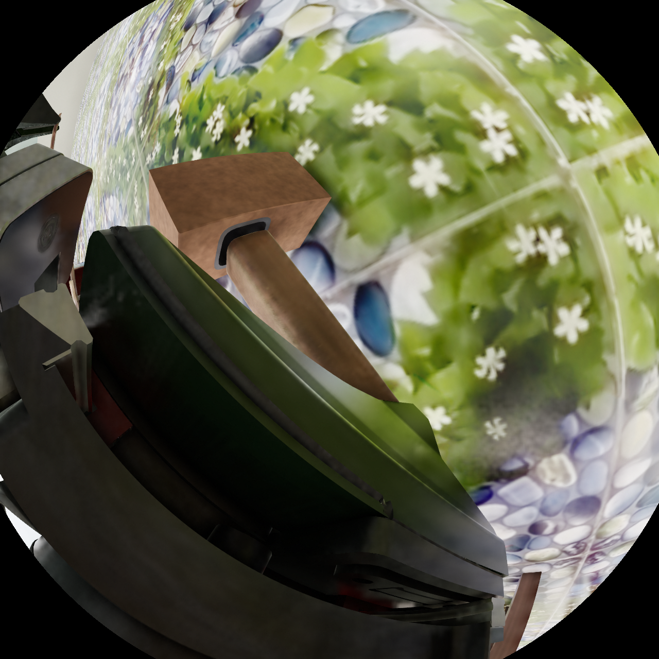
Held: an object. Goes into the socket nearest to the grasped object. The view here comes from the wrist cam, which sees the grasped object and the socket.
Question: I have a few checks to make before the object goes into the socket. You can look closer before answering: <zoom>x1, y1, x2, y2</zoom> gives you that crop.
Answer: <zoom>160, 160, 430, 430</zoom>
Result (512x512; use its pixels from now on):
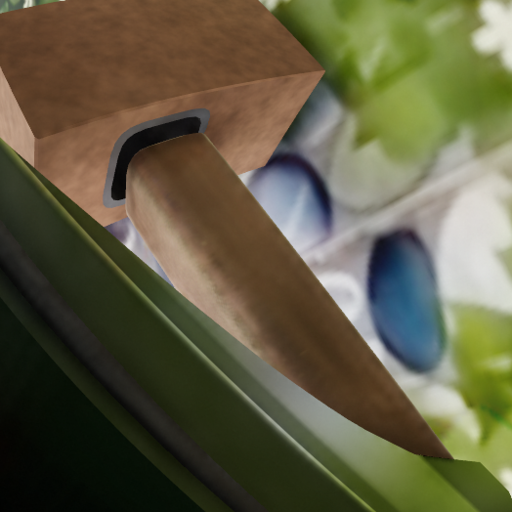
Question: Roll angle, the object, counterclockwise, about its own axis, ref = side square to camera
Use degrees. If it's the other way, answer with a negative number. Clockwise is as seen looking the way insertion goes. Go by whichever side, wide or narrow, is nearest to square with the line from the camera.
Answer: -26.7
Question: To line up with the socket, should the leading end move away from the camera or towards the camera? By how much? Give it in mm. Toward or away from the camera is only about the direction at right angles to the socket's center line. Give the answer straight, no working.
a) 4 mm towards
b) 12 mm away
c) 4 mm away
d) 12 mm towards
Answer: a
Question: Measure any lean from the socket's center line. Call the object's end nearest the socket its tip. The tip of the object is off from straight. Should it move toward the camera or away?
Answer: toward
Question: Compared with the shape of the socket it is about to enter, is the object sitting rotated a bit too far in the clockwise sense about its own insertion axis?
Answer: No
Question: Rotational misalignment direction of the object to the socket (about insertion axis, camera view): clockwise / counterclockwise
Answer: counterclockwise
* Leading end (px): [160, 170]
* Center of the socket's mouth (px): [154, 159]
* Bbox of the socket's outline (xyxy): [111, 116, 200, 200]
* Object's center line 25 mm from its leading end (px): [202, 230]
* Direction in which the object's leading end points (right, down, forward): [-0.59, -0.79, 0.17]
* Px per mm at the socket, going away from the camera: 1.7
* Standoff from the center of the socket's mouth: 2 mm
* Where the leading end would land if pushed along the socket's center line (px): [157, 165]
